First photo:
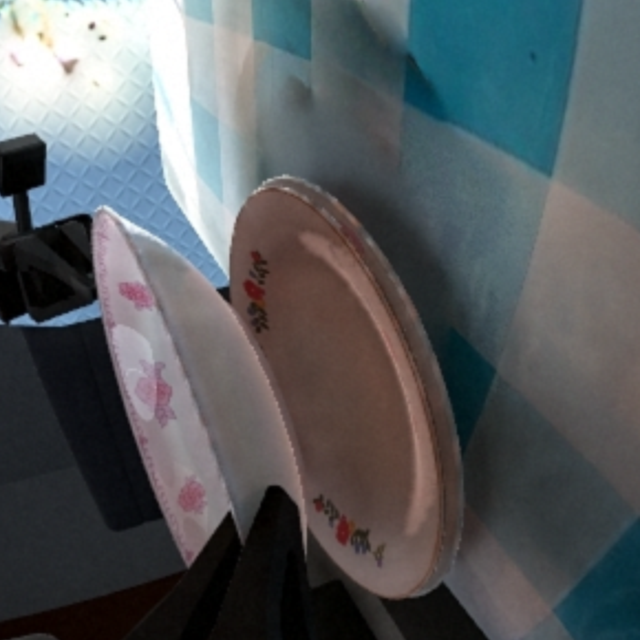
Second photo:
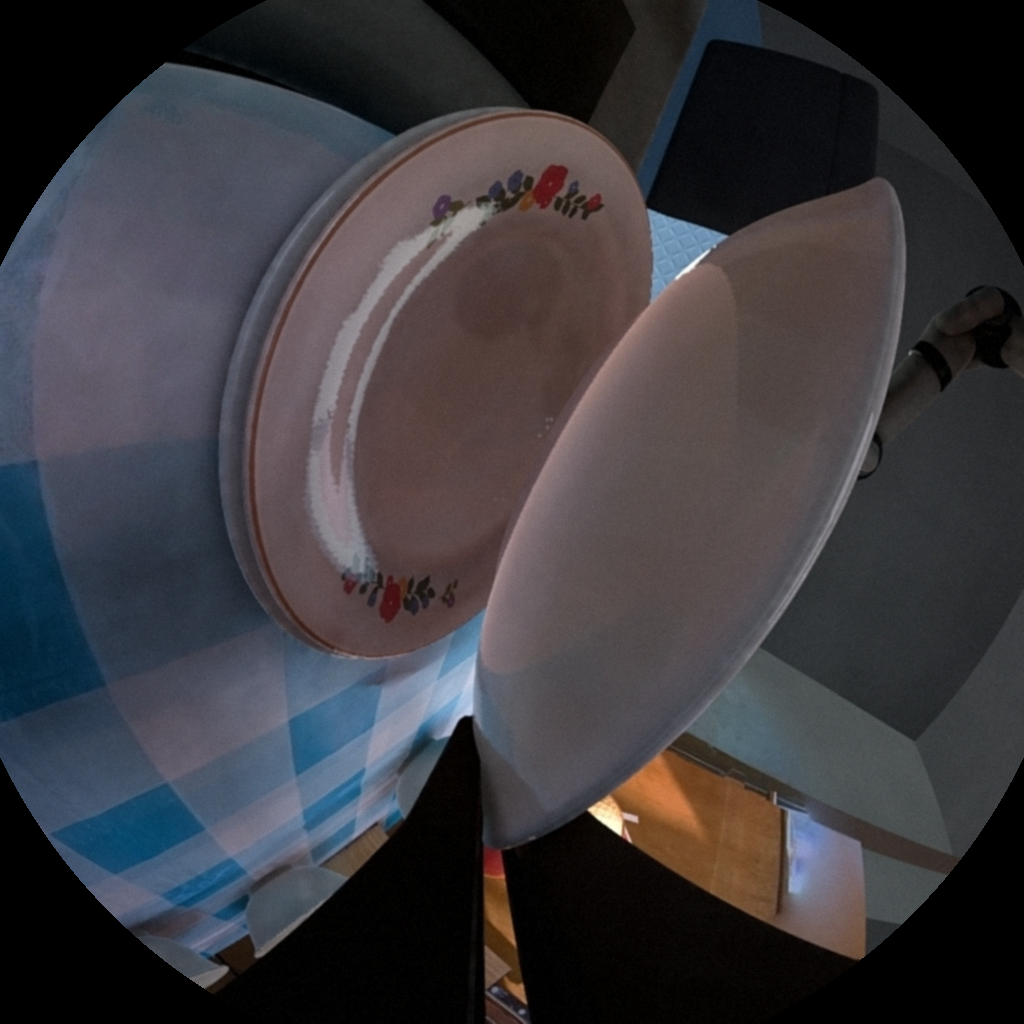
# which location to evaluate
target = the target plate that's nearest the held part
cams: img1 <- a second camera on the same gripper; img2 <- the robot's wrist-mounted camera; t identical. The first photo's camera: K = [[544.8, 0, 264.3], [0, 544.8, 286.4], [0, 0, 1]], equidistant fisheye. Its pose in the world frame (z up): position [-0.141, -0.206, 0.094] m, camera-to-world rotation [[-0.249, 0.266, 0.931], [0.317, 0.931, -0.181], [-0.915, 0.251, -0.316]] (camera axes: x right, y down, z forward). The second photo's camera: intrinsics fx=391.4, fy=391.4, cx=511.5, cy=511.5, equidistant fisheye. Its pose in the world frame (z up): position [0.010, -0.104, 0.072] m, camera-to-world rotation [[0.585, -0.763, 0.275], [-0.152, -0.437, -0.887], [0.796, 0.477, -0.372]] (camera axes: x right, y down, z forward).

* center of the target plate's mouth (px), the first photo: [309, 398]
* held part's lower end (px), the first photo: [242, 419]
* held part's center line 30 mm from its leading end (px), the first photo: [169, 444]
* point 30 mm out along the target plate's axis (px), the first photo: [239, 423]
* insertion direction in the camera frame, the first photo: [0.92, -0.25, 0.32]
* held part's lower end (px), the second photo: [614, 469]
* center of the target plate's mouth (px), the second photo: [531, 430]
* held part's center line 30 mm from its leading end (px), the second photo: [705, 525]
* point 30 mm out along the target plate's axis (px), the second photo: [618, 474]
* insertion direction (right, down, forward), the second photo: [-0.80, -0.48, 0.37]
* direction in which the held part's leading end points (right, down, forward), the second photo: [-0.75, -0.52, 0.40]
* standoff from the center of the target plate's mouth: 28.1 mm
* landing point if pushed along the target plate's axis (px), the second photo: [533, 429]
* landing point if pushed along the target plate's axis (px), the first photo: [307, 396]

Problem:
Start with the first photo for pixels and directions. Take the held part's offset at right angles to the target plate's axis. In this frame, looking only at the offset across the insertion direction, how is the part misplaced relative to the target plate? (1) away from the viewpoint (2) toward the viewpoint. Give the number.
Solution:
1

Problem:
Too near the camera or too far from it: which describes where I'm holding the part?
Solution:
Too far from it.

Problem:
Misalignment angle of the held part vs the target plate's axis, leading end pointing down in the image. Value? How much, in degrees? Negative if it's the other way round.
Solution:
-1.0

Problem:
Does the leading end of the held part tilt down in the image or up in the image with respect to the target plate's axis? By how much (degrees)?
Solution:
up, 1.0°

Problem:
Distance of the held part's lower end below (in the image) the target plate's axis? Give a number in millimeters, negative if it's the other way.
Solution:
-1.0

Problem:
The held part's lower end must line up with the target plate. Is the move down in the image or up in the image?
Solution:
down

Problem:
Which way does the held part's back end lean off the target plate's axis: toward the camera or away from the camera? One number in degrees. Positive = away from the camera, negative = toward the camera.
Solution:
-4.0

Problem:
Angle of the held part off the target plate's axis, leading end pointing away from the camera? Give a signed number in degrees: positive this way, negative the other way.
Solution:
4.0

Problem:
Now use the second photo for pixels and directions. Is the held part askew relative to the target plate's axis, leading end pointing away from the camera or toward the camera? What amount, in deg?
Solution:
away, 2.8°

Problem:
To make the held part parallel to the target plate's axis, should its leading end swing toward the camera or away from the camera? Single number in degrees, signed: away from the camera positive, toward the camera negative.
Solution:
-2.8
